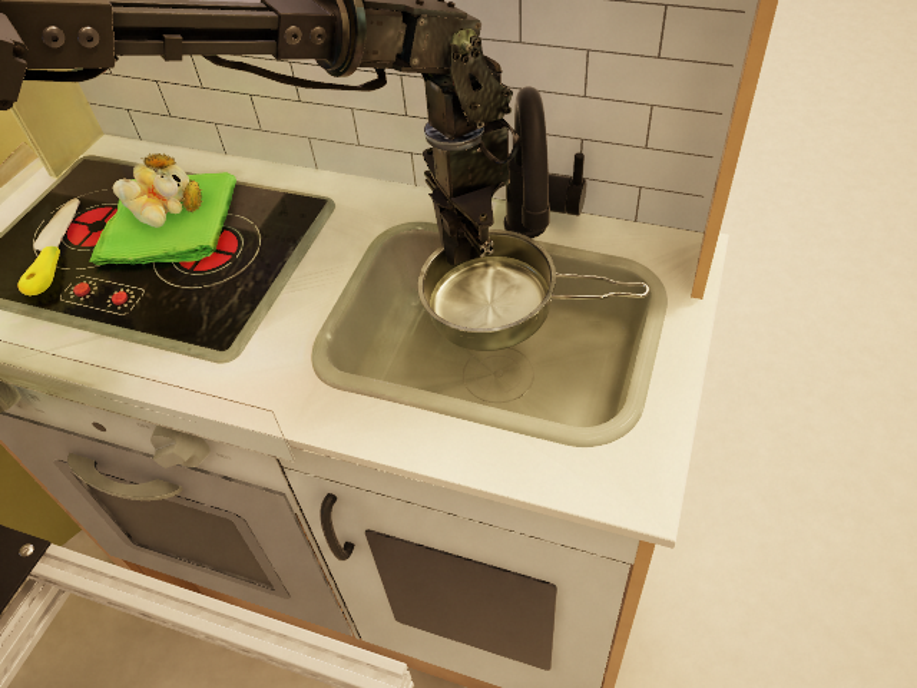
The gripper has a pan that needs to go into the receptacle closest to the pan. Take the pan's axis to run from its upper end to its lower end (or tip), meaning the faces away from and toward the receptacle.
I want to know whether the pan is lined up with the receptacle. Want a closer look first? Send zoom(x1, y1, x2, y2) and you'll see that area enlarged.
zoom(300, 0, 830, 530)
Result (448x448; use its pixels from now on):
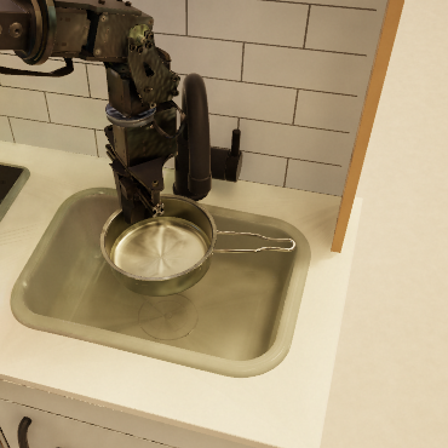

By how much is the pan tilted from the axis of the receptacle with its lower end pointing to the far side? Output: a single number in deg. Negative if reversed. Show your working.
Lower end at x=161, y=257
20 mm back along its center line: x=158, y=242
If it were straight, that would be at x=160, y=242
The difference has a component of 0.5 px to the near side
At about 0.83 px/mm, that's 0.5 / 0.83 = 0.6 mm
Its upper end leans asin(0.6 / 20) = 2° that way, so its lower end points to the far side
=> +2

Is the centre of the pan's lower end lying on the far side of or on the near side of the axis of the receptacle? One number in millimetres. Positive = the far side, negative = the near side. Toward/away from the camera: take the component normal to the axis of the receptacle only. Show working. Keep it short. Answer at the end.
Lower end at x=161, y=257, receptacle at x=162, y=266
Gap along the axis ≈ 8.8 mm
Pushed straight in, it lands at x=161, y=264
Its miss has a component of 1.8 px to the far side
Scale that way ≈ 0.83 px/mm
Offset = 1.8 / 0.83 = 2.2 mm
=> +2.2

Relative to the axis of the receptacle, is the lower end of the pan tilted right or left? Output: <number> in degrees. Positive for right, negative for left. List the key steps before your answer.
Lower end at x=161, y=257
20 mm back along its center line: x=158, y=242
If it were straight, that would be at x=160, y=242
The difference has a component of 1.5 px left
At about 1.17 px/mm, that's 1.5 / 1.17 = 1.3 mm
Its upper end leans asin(1.3 / 20) = 4° that way, so its lower end points right
=> +4

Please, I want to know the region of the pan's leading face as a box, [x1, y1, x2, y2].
[111, 221, 211, 297]

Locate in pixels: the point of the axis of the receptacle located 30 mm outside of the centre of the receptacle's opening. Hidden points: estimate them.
x=160, y=242

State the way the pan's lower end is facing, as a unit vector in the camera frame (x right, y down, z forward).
[0.13, 0.62, 0.78]

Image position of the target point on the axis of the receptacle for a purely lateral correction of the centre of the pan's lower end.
x=161, y=259
